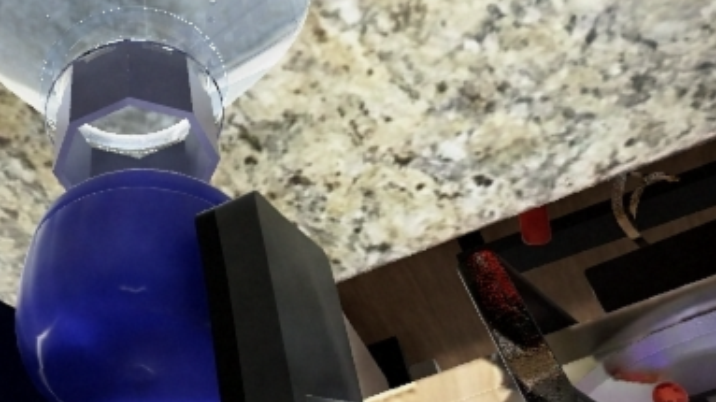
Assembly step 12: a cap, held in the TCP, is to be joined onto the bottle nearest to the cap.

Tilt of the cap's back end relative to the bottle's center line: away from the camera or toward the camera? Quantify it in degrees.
Toward, 1°

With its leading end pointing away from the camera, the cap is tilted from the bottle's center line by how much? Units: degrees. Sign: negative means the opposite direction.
1

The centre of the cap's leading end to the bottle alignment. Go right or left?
Left

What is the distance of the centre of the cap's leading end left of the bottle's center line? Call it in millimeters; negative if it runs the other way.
-1.5

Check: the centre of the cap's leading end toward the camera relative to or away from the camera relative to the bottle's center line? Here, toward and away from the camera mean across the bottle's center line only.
Toward

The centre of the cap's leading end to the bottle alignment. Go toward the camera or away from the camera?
Away
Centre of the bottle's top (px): (135, 166)
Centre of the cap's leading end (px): (149, 253)
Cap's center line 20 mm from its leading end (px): (137, 372)
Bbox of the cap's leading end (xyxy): [35, 163, 266, 330]
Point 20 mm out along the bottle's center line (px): (138, 255)
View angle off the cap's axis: 44°
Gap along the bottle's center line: 24.4 mm
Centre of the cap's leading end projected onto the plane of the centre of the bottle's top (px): (144, 142)
